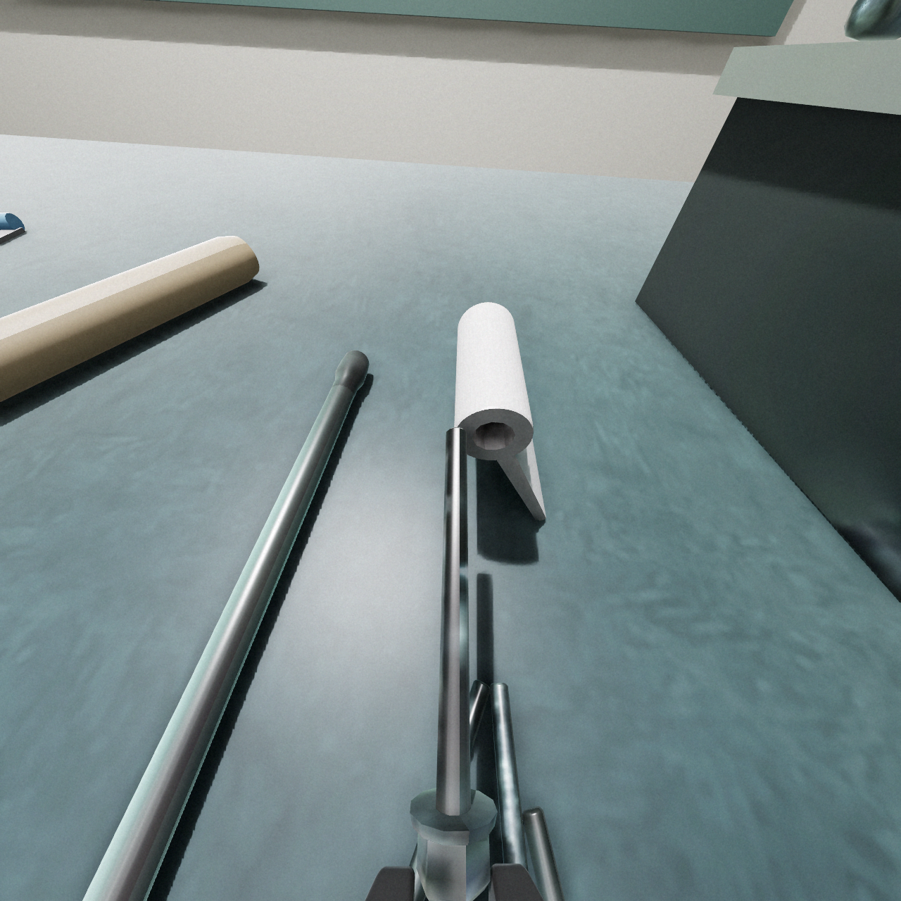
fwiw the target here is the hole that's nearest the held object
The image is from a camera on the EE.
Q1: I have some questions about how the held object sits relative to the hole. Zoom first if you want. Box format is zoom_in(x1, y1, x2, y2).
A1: zoom_in(320, 330, 550, 560)
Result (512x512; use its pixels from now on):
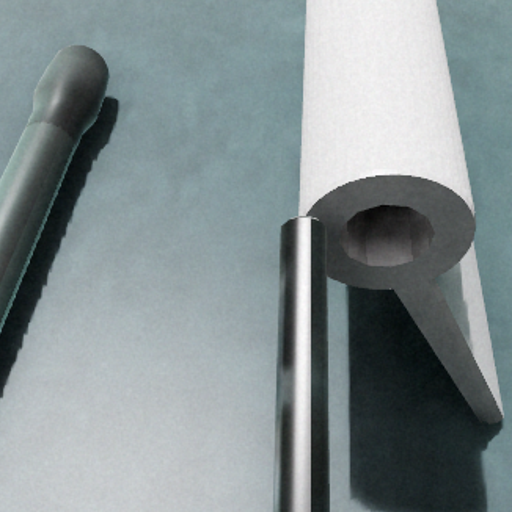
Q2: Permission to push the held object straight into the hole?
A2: Not yet. Swing the held object's rear end 10° nearer to the camera, pivoting on its leading end. Move the held object 8.1 mm to the right and 6.7 mm further from the camera. Then push it straight in.
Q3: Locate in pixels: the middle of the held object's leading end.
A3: [303, 225]
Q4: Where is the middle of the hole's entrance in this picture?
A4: [386, 237]
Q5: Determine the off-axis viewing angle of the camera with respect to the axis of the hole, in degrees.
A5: 49
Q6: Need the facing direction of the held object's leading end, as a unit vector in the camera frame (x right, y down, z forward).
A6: [0.02, -0.87, 0.48]
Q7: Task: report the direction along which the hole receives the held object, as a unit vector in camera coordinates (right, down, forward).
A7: [0.03, -0.78, 0.63]
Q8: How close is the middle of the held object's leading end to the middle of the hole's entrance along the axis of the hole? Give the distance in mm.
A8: 4.1 mm
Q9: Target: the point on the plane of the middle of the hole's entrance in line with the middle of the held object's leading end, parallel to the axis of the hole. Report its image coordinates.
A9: [304, 194]
